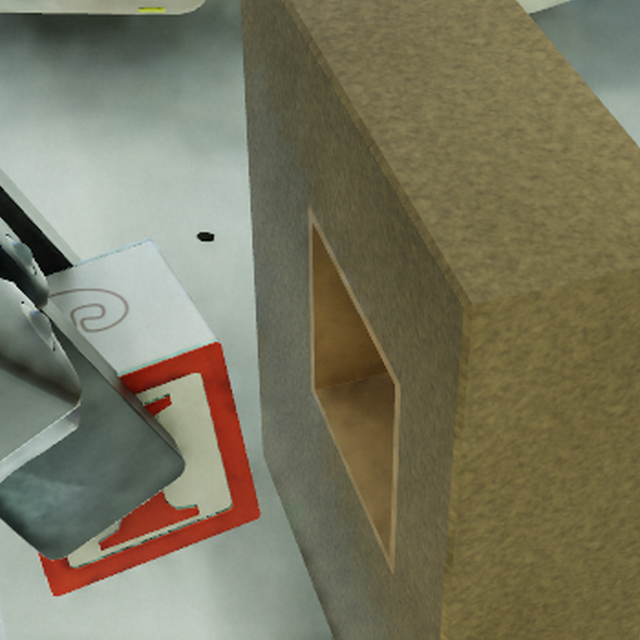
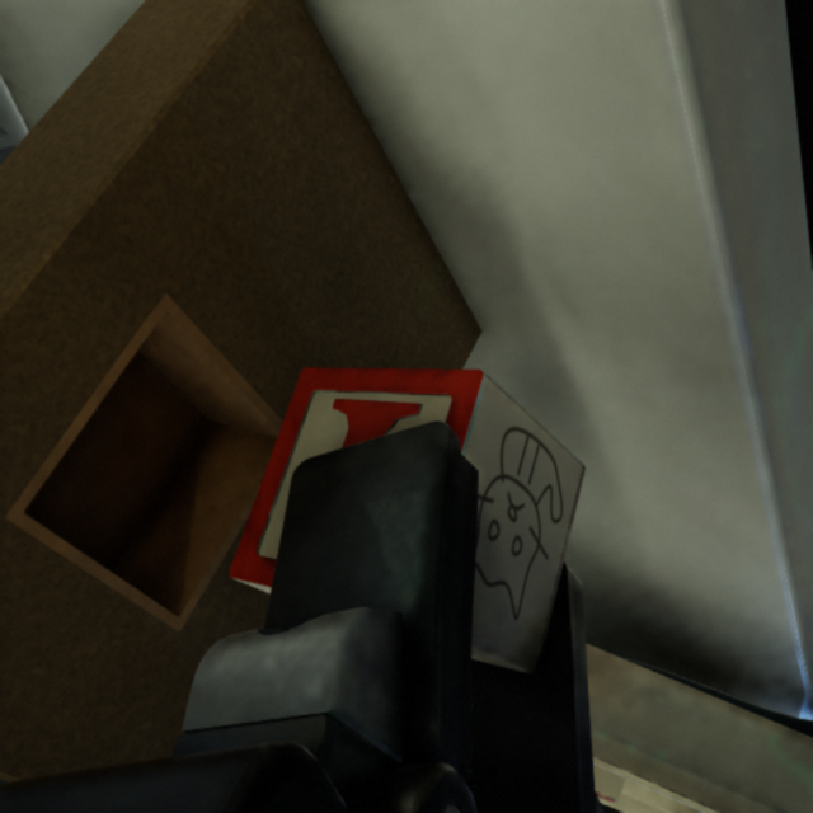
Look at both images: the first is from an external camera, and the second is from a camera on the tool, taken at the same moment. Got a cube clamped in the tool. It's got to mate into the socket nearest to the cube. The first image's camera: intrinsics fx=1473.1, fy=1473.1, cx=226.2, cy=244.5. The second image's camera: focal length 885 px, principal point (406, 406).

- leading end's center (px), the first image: (206, 373)
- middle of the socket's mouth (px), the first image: (350, 388)
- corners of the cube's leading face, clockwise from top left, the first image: (152, 236), (221, 339), (262, 517), (193, 400)
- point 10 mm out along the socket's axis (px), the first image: (275, 405)
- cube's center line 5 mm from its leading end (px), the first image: (171, 385)
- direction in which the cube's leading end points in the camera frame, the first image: [0.93, -0.32, 0.19]
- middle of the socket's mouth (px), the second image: (172, 470)
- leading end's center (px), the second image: (334, 506)
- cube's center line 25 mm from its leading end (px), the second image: (481, 527)
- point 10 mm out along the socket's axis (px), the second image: (222, 485)
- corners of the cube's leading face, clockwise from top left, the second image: (301, 367), (418, 451), (363, 632), (226, 577)
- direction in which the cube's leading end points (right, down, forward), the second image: [-0.79, -0.03, 0.61]
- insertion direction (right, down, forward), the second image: [-0.80, -0.16, 0.57]
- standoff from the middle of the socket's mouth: 15.6 mm
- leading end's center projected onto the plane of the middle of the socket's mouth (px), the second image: (256, 483)
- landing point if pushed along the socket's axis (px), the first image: (315, 348)

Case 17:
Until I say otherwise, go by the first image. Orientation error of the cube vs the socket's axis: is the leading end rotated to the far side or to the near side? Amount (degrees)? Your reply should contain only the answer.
far side, 1°

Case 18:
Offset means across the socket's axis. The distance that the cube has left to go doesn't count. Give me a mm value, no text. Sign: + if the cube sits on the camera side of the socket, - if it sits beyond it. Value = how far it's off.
-15.6

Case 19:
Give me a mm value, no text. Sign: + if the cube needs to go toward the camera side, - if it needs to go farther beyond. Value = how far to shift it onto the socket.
15.6

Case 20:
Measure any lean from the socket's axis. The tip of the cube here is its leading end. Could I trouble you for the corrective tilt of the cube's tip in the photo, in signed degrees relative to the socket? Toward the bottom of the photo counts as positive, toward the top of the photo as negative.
+8°

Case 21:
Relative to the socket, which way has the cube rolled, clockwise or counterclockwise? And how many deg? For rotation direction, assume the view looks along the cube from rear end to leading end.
counterclockwise, 10°

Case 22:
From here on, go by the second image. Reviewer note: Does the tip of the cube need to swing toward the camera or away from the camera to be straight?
The tip needs to swing 4° toward the camera.

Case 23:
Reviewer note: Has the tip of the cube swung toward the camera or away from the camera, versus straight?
The tip has swung 4° away from the camera.
